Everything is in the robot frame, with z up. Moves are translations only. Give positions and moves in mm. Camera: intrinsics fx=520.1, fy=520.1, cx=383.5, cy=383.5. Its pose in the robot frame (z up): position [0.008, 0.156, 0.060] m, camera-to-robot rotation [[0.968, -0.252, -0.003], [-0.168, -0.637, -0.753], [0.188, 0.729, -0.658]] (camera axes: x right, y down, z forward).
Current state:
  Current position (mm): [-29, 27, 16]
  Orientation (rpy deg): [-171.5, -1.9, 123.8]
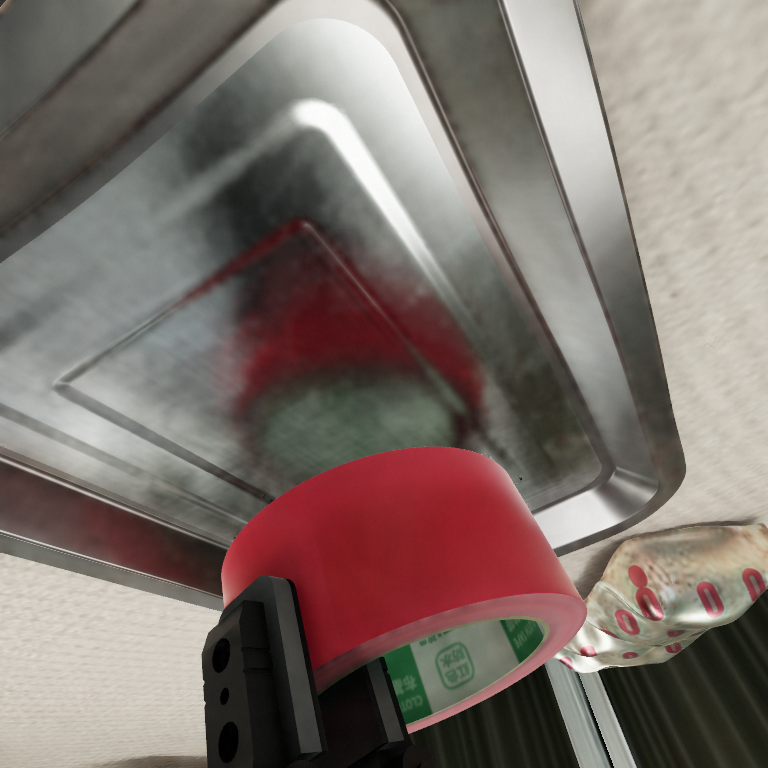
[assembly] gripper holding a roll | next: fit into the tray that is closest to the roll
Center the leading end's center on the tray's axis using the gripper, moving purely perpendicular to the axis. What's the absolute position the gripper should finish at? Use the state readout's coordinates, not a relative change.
[-30, 55, 16]
